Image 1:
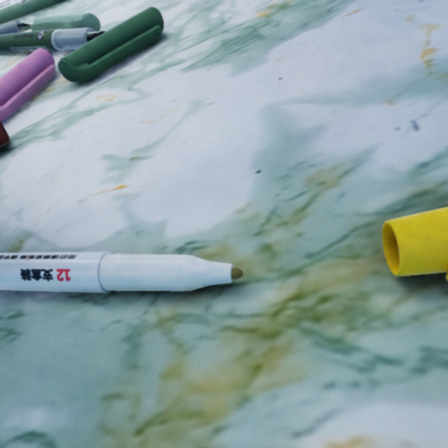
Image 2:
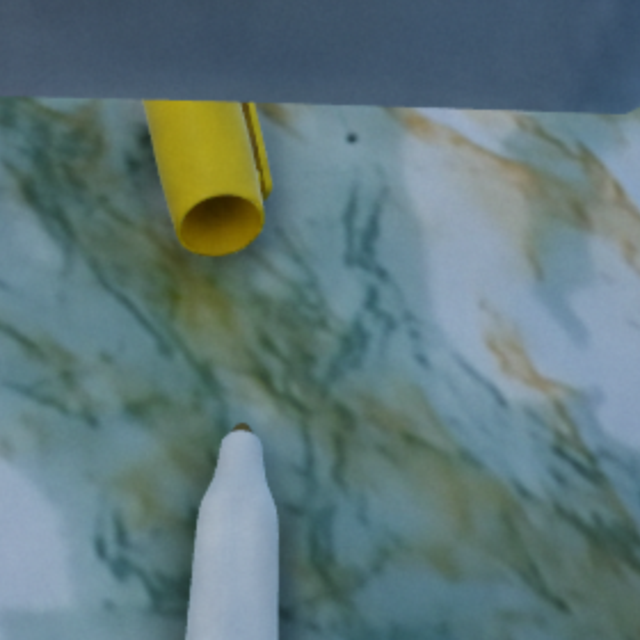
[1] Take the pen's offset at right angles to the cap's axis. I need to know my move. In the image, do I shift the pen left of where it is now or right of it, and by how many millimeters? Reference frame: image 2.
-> Right of it, 2.6 mm
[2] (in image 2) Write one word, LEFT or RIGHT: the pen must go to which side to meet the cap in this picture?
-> RIGHT
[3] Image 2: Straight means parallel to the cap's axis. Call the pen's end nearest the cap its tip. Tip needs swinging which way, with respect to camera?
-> Toward the camera.
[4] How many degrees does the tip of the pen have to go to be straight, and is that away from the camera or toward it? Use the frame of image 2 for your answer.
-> 4°, toward the camera
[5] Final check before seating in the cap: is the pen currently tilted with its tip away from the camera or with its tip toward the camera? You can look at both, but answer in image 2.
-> It is tilted with its tip 4° away from the camera.
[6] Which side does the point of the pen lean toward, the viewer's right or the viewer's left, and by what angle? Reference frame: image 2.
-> The viewer's right, 12°
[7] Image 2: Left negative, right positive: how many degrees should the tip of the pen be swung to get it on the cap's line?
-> -12°
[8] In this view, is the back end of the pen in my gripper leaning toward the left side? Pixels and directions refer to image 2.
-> Yes
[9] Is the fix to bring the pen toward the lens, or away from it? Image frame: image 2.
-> Toward the lens, 1.8 mm.
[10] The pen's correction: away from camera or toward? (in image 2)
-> Toward the camera.
